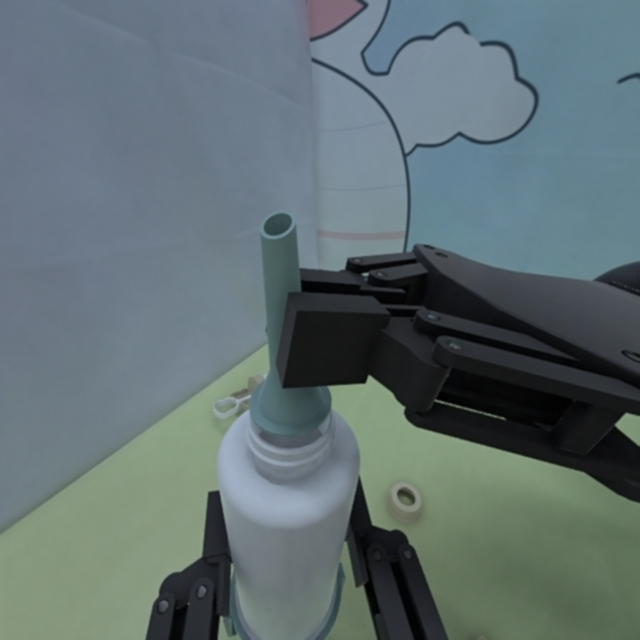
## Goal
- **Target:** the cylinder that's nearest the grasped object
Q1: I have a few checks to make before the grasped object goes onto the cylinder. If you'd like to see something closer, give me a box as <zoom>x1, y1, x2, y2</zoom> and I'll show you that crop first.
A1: <zoom>110, 180, 450, 520</zoom>
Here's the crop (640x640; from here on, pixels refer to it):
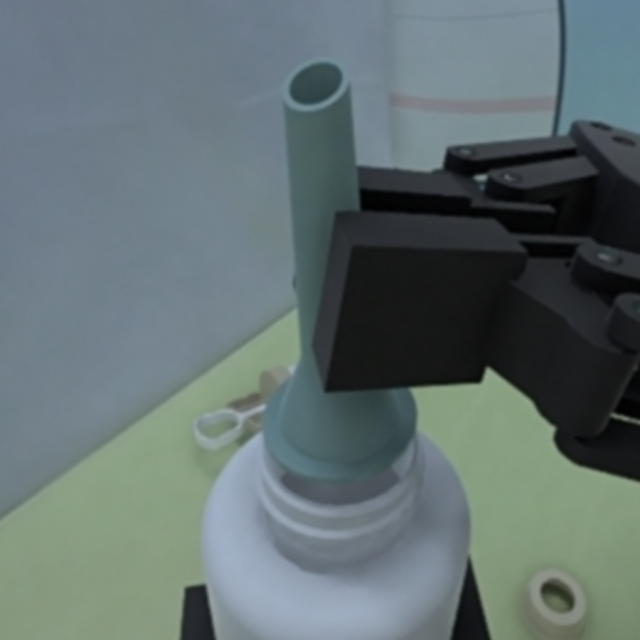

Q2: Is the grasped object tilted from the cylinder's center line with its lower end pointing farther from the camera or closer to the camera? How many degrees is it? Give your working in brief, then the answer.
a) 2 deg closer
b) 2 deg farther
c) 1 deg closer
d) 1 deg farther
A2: If it were straight, the grasped object would be seen about 44° from end-on
It's seen about 42° from end-on
Its rear end leans 44 - 42 = 2° closer to the camera, so its lower end points farther from the camera
So: b

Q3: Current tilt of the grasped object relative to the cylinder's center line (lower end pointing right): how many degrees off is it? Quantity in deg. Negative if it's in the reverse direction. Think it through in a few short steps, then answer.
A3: Lower end at (340, 417)
30 mm back along its center line: (326, 232)
If it were straight, that would be at (342, 228)
The difference has a component of 15.0 px left
At about 8.89 px/mm, that's 15.0 / 8.89 = 1.7 mm
Its rear end leans asin(1.7 / 30) = 3° that way, so its lower end points right
So: 3

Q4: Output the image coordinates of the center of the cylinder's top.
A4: (341, 440)

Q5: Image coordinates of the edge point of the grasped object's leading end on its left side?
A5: (263, 422)

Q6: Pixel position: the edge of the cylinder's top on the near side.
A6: (340, 513)

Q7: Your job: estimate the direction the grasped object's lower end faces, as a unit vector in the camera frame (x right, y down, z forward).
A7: [0.00, 0.85, 0.53]

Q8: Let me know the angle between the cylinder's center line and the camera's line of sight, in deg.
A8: 42

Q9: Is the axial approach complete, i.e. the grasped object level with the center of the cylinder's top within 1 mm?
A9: no

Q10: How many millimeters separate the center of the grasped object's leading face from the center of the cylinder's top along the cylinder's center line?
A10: 4.7 mm

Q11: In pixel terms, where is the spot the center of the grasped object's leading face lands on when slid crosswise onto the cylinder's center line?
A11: (341, 417)

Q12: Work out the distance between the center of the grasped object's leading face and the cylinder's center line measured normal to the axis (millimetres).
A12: 0.1
